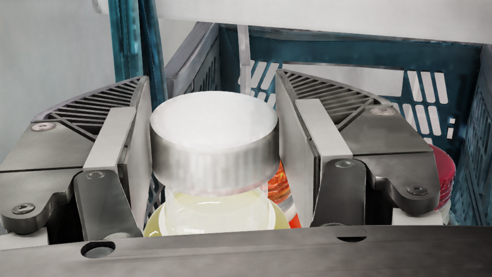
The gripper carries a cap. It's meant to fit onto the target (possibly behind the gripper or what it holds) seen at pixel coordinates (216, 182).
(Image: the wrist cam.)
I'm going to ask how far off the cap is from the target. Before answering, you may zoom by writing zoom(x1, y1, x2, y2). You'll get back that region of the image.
zoom(140, 70, 330, 260)
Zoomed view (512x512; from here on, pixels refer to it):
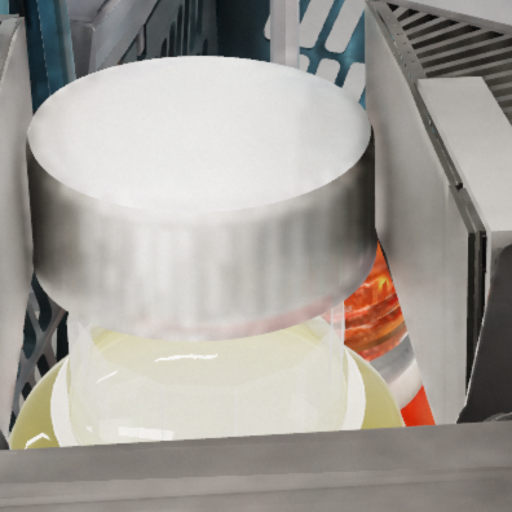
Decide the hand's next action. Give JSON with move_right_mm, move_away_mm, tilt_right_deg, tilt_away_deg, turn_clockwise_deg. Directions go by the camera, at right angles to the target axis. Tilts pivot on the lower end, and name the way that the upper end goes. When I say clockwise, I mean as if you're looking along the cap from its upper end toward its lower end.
{"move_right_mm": 0.0, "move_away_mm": 3.8, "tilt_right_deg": 0, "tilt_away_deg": -6, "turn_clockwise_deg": 0}
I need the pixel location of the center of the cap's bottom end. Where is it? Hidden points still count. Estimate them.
(205, 247)
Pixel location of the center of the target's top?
(206, 302)
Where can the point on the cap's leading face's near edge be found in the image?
(207, 343)
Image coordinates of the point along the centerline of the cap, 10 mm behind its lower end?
(202, 170)
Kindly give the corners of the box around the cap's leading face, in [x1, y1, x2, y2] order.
[32, 168, 377, 343]
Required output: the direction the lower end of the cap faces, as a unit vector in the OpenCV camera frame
[0.00, 0.89, 0.46]
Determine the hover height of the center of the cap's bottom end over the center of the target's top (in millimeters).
11.0
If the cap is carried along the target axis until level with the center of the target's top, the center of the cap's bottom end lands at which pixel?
(206, 322)
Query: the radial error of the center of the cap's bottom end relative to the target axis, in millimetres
3.8
